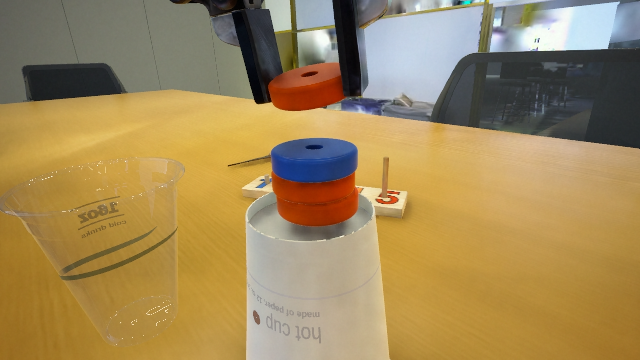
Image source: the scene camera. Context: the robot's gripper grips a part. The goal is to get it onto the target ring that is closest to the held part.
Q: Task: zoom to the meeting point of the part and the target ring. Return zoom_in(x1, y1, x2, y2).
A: zoom_in(260, 50, 400, 190)
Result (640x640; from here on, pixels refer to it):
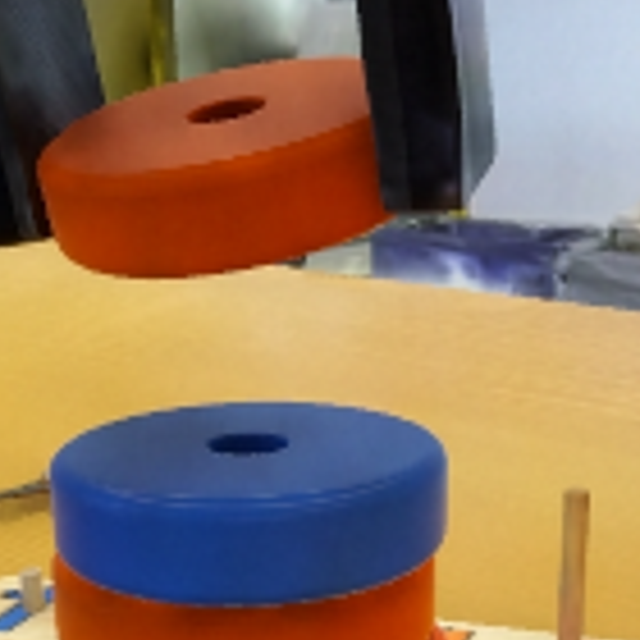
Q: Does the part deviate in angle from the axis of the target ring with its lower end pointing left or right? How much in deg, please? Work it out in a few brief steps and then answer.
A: Lower end at [246, 211]
10 mm back along its center line: [225, 108]
If it were straight, that would be at [242, 103]
The difference has a component of 16.8 px left
At about 10.54 px/mm, that's 16.8 / 10.54 = 1.6 mm
Its tail end leans asin(1.6 / 10) = 9° that way, so its lower end points right
Answer: 9° right
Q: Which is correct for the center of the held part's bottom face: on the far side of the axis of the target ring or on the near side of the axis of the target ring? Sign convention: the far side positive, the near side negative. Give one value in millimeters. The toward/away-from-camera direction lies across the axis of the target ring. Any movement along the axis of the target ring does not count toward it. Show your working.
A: Lower end at [246, 211], target ring at [247, 442]
Gap along the axis ≈ 19.8 mm
Pushed straight on, it lands at [254, 408]
Its miss has a component of 33.3 px to the far side
Scale that way ≈ 2.49 px/mm
Offset = 33.3 / 2.49 = 13.4 mm
Answer: 13.4
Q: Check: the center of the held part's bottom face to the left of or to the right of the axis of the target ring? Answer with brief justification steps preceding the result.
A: Lower end at [246, 211], target ring at [247, 442]
Gap along the axis ≈ 19.8 mm
Pushed straight on, it lands at [254, 408]
Its miss has a component of 8.6 px right
Scale that way ≈ 10.18 px/mm
Offset = 8.6 / 10.18 = 0.8 mm
Answer: Right
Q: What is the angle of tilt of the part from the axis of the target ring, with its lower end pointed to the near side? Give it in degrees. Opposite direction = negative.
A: -11
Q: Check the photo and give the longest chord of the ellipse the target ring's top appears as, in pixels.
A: 393
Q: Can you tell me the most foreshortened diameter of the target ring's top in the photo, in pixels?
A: 102
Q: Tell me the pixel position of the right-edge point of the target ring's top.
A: [444, 434]
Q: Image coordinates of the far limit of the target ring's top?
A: [245, 397]
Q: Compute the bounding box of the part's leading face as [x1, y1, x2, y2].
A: [61, 148, 436, 285]
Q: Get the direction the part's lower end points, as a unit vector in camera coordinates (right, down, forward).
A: [0.19, 0.84, 0.52]
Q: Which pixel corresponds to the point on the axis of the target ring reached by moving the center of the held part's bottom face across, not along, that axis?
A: [238, 227]
